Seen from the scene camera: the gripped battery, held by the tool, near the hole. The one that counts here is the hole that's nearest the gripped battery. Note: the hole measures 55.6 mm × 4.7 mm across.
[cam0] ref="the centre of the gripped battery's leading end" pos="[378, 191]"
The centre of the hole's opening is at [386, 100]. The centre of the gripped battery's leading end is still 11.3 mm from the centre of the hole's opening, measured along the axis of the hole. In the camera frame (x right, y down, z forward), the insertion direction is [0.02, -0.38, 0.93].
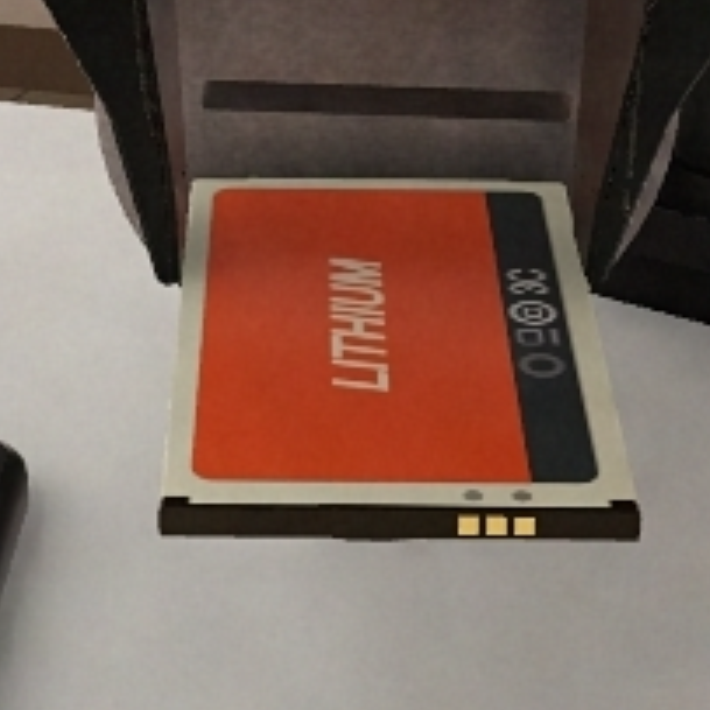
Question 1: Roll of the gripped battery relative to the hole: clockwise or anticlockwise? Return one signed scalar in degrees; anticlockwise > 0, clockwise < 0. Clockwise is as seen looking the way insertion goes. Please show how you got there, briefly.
Across its leading end, its midline runs from [196, 189] to [559, 193]
Matched to the hole, that would run from [196, 187] to [559, 195]
So it's rolled about 1° anticlockwise
Final answer: 1
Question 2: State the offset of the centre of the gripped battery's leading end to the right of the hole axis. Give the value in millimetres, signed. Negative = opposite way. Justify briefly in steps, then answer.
Leading end at [378, 191], hole at [386, 100]
Gap along the axis ≈ 11.3 mm
Pushed straight in, it lands at [377, 167]
Its miss has a component of 11.1 px to the left
Scale that way ≈ 6.62 px/mm
Offset = 11.1 / 6.62 = 1.7 mm
Final answer: -1.7
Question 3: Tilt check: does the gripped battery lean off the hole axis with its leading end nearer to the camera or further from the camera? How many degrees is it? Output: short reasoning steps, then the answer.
Leading end at [378, 191]
50 mm back along its center line: [389, 361]
If it were straight, that would be at [381, 319]
The difference has a component of 43.5 px further from the camera
At about 7.23 px/mm, that's 43.5 / 7.23 = 6.0 mm
Its back end leans asin(6.0 / 50) = 7° that way, so its leading end points nearer to the camera
Final answer: Nearer, 7°
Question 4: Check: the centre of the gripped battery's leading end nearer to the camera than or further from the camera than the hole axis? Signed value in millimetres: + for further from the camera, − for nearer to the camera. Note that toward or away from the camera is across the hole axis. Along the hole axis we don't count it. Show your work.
Leading end at [378, 191], hole at [386, 100]
Gap along the axis ≈ 11.3 mm
Pushed straight in, it lands at [377, 167]
Its miss has a component of 66.1 px further from the camera
Scale that way ≈ 6.33 px/mm
Offset = 66.1 / 6.33 = 10.4 mm
Final answer: 10.4
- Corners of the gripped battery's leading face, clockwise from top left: [196, 177], [560, 181], [558, 205], [196, 201]
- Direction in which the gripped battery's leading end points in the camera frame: [0.00, -0.48, 0.88]
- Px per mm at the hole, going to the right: 6.7
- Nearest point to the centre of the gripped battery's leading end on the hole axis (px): [387, 123]
